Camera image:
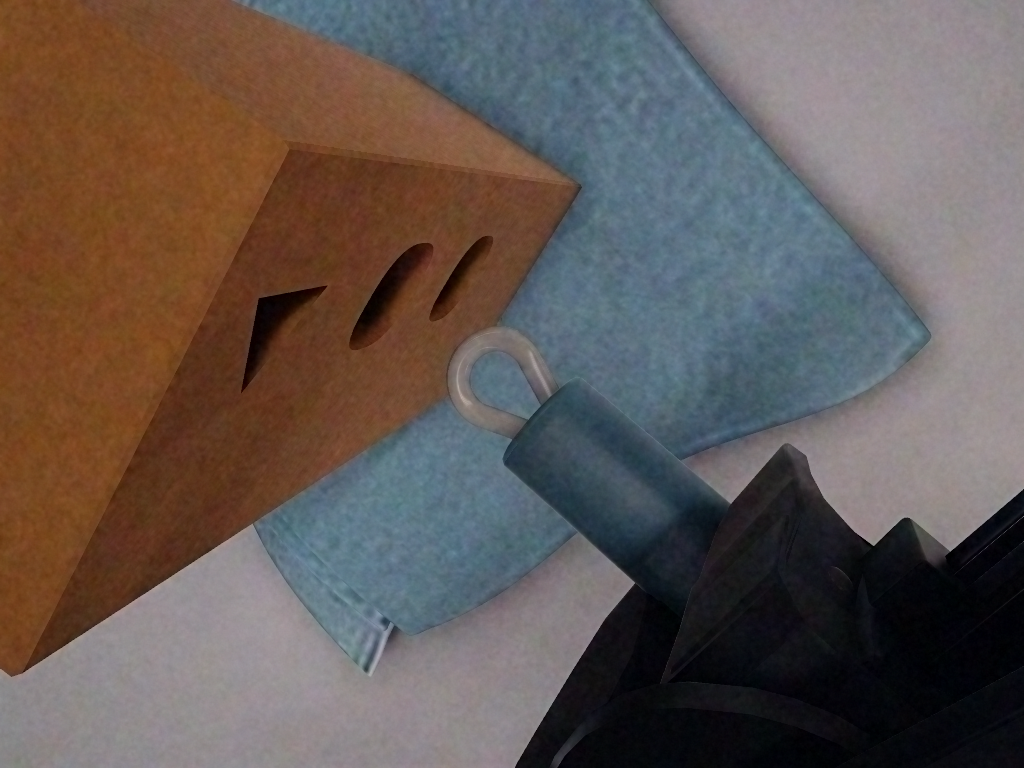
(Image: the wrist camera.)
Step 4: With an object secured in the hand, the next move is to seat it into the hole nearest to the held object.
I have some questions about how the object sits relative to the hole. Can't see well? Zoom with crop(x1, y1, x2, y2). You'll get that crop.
crop(330, 120, 940, 730)
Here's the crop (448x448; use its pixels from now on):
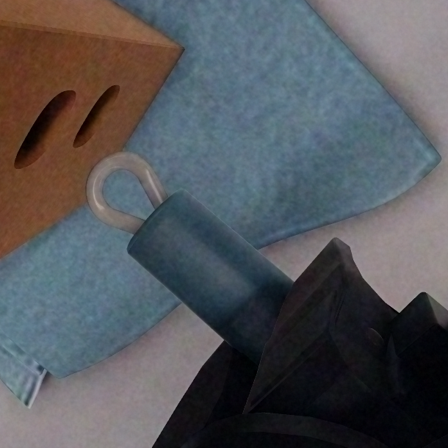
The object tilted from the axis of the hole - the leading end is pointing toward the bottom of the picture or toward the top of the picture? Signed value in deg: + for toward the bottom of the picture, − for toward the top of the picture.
-6
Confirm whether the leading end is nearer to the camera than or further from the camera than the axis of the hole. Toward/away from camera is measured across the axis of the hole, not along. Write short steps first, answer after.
Leading end at (93, 165), hole at (46, 129)
Gap along the axis ≈ 10.7 mm
Pushed straight in, it lands at (40, 129)
Its miss has a component of 4.5 px nearer to the camera
Scale that way ≈ 1.56 px/mm
Offset = 4.5 / 1.56 = 2.9 mm
Answer: Nearer
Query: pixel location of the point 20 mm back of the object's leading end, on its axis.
(186, 246)
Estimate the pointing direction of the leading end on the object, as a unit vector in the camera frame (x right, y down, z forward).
[-0.75, -0.65, 0.09]
